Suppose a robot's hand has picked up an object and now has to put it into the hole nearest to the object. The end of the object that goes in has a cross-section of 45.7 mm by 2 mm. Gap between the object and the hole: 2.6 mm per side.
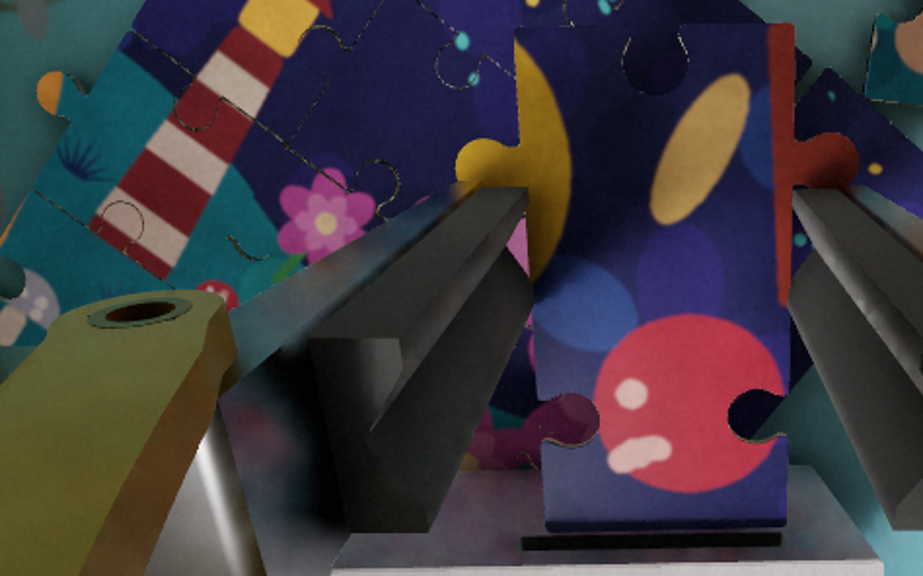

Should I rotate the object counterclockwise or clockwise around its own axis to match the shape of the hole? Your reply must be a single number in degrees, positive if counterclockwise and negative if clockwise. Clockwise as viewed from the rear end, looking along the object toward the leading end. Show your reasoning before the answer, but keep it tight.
Across its leading end, its midline runs from (547, 530) to (785, 525)
Matched to the hole, that would run from (547, 531) to (784, 524)
So it's rolled about 1° clockwise
Answer: +1
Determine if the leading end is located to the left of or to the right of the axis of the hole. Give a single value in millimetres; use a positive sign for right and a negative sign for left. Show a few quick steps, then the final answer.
Leading end at (666, 528), hole at (651, 541)
Gap along the axis ≈ 2.5 mm
Pushed straight in, it lands at (666, 540)
Its miss has a component of 14.9 px right
Scale that way ≈ 5.24 px/mm
Offset = 14.9 / 5.24 = 2.8 mm
Answer: +2.8
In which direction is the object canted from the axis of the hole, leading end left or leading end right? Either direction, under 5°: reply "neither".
neither
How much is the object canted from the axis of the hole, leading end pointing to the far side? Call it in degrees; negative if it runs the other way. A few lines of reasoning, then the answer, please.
If it were straight, the object would be seen about 69° from end-on
It's seen about 64° from end-on
Its rear end leans 69 - 64 = 5° to the near side, so its leading end points to the far side
Answer: +5
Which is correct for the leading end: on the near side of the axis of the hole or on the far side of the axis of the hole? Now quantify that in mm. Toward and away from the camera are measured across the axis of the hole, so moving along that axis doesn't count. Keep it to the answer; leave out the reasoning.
0.2 mm to the far side
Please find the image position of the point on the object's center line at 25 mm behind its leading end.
(663, 402)
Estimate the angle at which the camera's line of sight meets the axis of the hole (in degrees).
68
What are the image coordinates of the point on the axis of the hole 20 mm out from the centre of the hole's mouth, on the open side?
(650, 439)
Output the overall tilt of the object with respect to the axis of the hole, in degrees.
5
